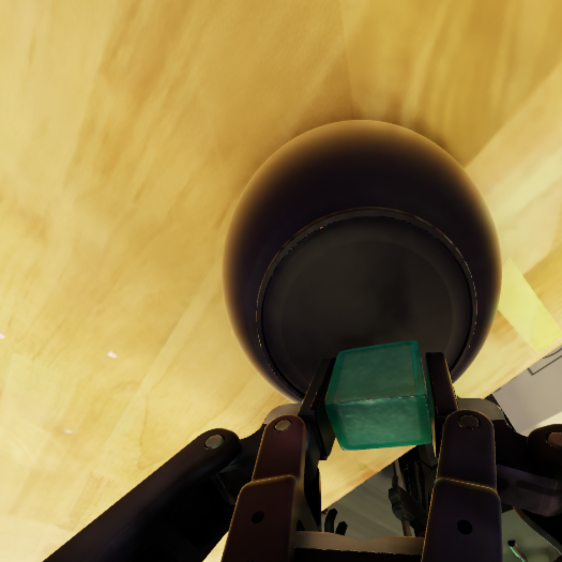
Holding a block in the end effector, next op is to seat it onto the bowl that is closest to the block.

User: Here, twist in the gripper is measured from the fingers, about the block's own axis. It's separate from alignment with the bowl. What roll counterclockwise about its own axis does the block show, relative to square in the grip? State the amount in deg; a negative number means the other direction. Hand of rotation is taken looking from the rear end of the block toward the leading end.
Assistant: 6
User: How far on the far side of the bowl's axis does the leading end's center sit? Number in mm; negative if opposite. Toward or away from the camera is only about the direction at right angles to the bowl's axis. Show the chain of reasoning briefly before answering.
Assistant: Leading end at [382, 368], bowl at [367, 333]
Gap along the axis ≈ 22.1 mm
Pushed straight on, it lands at [377, 345]
Its miss has a component of 12.8 px to the far side
Scale that way ≈ 1.82 px/mm
Offset = 12.8 / 1.82 = 7.0 mm
=> 7.0
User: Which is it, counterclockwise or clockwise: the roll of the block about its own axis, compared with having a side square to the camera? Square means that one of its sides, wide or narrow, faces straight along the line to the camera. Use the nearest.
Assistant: counterclockwise
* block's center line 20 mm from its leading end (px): [380, 398]
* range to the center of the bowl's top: 13.9 cm
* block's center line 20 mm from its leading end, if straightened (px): [388, 397]
